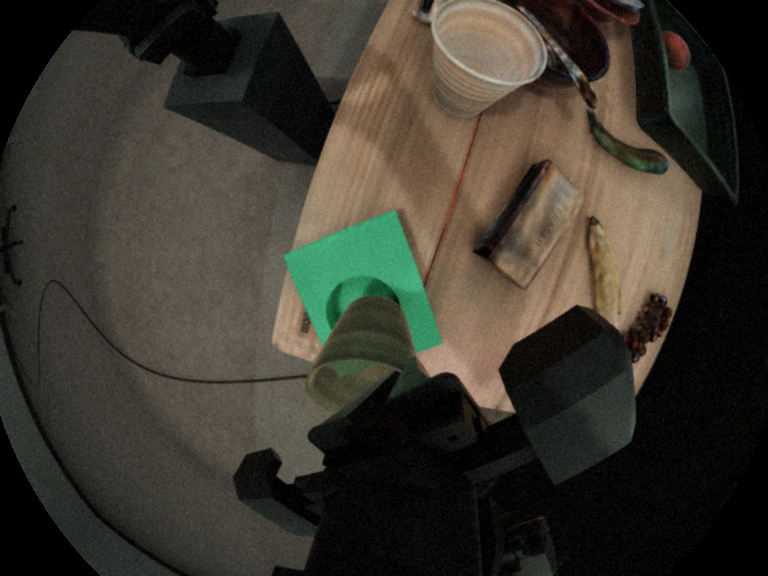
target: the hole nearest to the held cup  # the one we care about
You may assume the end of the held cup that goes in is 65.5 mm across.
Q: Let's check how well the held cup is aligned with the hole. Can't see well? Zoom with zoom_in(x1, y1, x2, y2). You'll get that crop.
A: zoom_in(270, 200, 480, 410)
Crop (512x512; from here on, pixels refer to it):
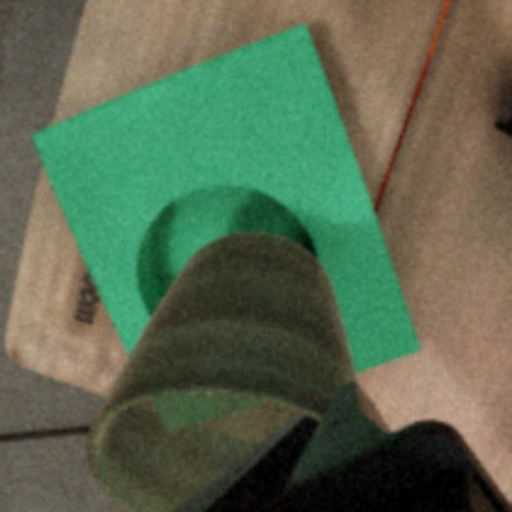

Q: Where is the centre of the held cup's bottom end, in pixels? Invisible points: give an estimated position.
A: [256, 289]

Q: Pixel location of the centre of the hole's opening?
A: [226, 276]

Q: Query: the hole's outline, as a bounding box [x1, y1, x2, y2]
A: [136, 185, 318, 359]

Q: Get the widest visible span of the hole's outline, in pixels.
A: 184 px

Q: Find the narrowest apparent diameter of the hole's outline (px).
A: 173 px

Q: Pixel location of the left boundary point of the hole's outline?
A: [137, 255]

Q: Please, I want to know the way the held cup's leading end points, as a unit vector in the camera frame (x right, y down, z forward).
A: [0.07, -0.57, 0.82]

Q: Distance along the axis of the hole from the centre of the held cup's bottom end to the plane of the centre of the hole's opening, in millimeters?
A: Can't tell exactly at this size: roughly 5 to 32 mm. A closer look would help.

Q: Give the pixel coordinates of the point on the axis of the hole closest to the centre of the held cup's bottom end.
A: [223, 287]

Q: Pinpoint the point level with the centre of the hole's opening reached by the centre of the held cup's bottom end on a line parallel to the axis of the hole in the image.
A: [258, 277]

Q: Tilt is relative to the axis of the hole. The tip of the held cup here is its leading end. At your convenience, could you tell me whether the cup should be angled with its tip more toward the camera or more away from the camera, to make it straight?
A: Away

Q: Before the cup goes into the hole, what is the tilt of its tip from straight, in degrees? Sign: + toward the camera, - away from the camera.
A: +21.8°
